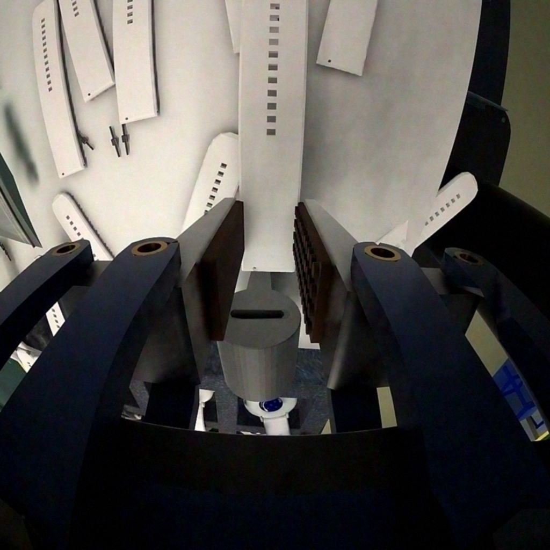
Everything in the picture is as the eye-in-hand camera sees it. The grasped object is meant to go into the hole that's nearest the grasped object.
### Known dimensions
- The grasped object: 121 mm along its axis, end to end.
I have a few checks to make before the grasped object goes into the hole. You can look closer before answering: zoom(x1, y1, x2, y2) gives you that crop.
zoom(120, 80, 430, 390)
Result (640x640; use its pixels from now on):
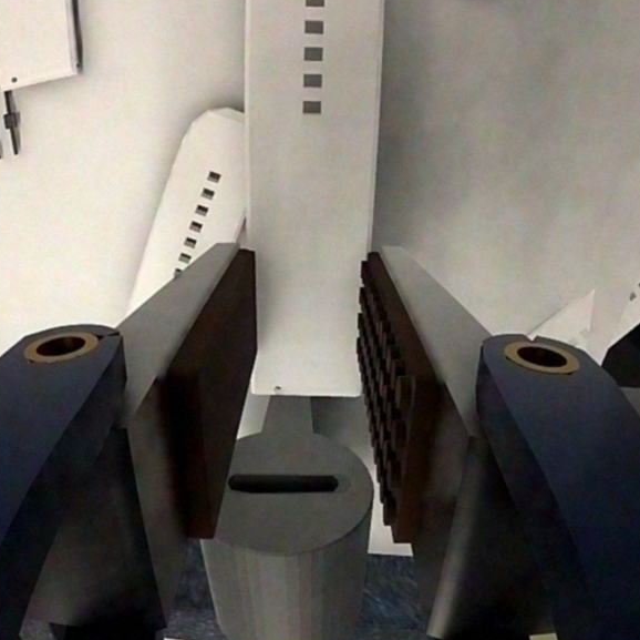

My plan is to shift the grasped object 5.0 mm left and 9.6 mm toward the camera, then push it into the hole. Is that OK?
Yes. It's already straight, so go ahead.

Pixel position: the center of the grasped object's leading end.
[305, 393]

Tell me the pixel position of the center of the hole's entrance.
[282, 484]

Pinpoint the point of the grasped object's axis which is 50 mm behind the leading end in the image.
[311, 136]

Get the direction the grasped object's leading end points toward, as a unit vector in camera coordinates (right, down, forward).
[-0.03, 0.82, 0.57]

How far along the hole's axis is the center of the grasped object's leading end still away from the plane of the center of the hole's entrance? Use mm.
15.8 mm

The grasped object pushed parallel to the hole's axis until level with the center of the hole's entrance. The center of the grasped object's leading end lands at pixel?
[305, 454]

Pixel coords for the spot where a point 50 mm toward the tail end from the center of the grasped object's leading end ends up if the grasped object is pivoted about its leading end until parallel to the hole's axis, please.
[306, 136]
